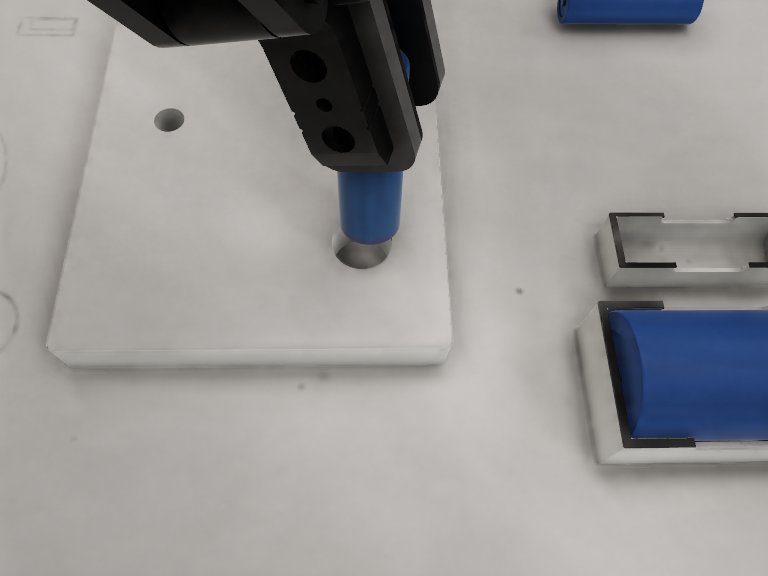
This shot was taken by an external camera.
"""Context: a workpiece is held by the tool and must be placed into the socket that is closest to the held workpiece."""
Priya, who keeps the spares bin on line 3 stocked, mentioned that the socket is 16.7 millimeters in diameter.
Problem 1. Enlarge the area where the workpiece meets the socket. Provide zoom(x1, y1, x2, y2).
zoom(290, 150, 440, 300)
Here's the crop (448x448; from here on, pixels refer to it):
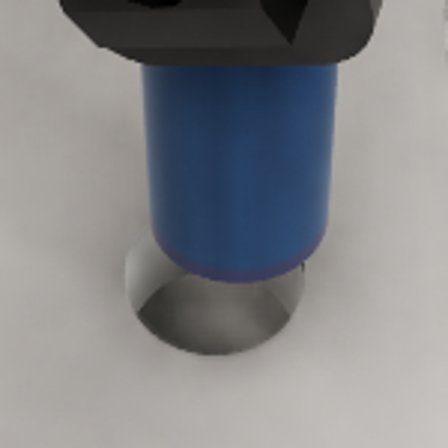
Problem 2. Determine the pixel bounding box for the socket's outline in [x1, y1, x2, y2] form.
[125, 200, 302, 353]
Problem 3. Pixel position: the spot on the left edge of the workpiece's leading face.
[148, 215]
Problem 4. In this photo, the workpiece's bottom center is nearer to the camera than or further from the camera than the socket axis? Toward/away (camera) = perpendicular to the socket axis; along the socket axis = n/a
nearer
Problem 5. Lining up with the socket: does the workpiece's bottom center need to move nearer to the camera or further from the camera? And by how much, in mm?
further, 1 mm
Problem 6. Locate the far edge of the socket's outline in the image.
[216, 199]
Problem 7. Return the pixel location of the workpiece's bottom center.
[239, 216]
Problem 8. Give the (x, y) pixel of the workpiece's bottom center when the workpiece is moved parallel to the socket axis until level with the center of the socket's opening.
[236, 284]
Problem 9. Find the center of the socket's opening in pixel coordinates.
[214, 275]
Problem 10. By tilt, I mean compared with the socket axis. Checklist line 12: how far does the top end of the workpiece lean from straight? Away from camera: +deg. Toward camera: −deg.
9°
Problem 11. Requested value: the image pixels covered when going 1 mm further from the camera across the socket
9.2
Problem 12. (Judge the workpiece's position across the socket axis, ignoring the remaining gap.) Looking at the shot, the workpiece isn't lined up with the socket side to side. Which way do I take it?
Left
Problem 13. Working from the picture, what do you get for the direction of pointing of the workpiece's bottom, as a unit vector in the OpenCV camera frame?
[-0.01, 0.57, 0.82]
